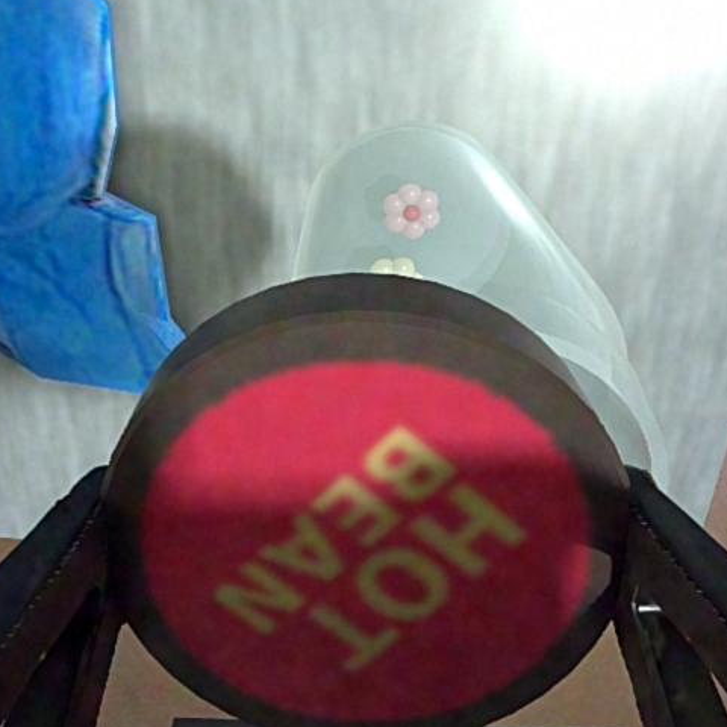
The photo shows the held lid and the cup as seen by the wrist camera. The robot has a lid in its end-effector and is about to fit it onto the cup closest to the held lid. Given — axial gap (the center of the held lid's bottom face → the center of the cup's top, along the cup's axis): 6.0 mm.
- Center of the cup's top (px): (475, 492)
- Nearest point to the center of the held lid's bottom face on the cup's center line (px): (482, 522)
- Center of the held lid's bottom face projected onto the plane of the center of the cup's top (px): (360, 463)
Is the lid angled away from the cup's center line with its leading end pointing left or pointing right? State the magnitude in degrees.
Left, 1 degree
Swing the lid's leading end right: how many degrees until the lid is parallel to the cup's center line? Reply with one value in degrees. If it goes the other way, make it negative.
1
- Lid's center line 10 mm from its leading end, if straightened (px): (362, 548)
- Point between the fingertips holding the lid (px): (361, 496)
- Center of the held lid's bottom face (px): (361, 492)
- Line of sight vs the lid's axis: 42 degrees
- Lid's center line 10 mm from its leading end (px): (363, 547)
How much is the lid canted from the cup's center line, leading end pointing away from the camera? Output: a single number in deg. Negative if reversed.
1
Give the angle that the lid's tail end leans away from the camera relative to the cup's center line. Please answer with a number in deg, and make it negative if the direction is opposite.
-1
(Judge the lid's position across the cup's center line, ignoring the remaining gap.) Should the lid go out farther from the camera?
Yes
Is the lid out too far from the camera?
No
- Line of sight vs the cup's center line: 44 degrees
